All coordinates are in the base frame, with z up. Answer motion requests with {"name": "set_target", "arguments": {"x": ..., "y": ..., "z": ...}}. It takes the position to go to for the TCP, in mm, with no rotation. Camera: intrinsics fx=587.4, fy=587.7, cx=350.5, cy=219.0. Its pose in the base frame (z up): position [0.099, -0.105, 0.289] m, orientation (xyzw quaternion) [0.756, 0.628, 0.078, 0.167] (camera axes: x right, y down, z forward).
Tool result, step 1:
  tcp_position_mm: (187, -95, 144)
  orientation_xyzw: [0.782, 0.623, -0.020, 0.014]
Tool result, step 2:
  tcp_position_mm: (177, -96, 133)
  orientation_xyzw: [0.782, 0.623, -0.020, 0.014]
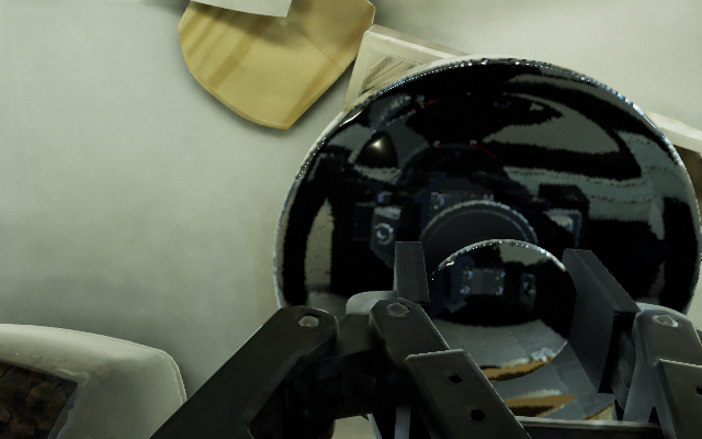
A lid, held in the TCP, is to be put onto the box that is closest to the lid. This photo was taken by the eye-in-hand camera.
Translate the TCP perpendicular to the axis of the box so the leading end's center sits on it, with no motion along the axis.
{"name": "set_target", "arguments": {"x": 190, "y": -93, "z": 133}}
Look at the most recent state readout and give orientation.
[0.782, 0.623, -0.020, 0.014]
